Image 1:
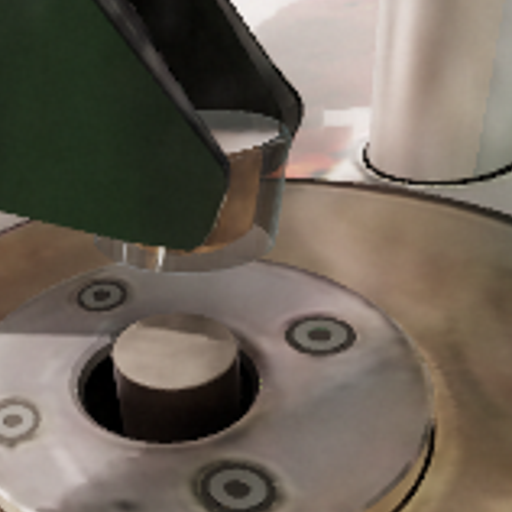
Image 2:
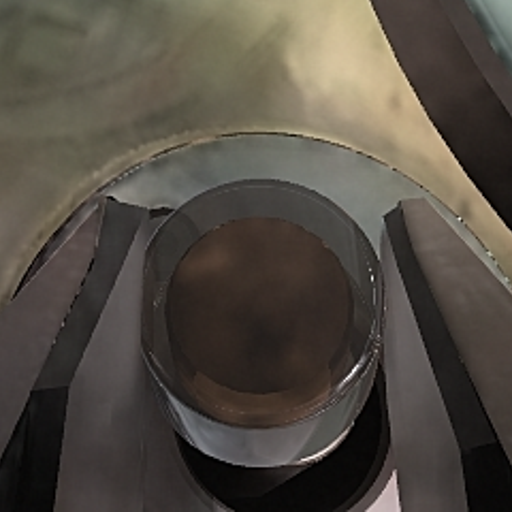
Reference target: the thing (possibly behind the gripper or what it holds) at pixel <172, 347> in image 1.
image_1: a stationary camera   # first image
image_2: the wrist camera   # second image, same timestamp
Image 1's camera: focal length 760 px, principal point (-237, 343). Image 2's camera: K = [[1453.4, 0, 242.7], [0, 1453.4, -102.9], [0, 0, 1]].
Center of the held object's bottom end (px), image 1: (180, 240)
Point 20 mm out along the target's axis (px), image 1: (162, 249)
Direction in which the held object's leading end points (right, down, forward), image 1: [0.19, 0.86, 0.48]
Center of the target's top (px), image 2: (285, 381)
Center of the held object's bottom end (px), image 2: (260, 345)
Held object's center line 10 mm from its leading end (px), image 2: (259, 316)
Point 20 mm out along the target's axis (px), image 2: (332, 342)
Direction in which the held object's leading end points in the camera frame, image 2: [0.02, 0.55, 0.84]
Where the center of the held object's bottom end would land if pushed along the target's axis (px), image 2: (227, 378)
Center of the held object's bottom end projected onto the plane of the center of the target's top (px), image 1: (187, 320)

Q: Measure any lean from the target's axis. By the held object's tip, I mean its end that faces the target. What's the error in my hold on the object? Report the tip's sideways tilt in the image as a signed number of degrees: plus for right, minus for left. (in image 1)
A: -8°

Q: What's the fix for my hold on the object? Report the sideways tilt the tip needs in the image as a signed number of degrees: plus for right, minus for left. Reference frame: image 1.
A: 8°

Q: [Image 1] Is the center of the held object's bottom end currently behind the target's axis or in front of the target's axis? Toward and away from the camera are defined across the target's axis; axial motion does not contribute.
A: Behind

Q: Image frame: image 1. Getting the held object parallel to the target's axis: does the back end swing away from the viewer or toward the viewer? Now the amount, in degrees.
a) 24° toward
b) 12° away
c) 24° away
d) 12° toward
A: d

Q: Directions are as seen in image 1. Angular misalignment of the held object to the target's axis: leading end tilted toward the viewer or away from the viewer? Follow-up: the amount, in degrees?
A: 12° toward

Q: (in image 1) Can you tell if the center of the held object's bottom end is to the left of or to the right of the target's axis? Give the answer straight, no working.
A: Right

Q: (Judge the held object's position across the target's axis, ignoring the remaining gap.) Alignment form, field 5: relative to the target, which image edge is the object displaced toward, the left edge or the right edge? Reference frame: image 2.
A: Left edge

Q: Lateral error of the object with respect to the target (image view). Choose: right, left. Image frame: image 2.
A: Left
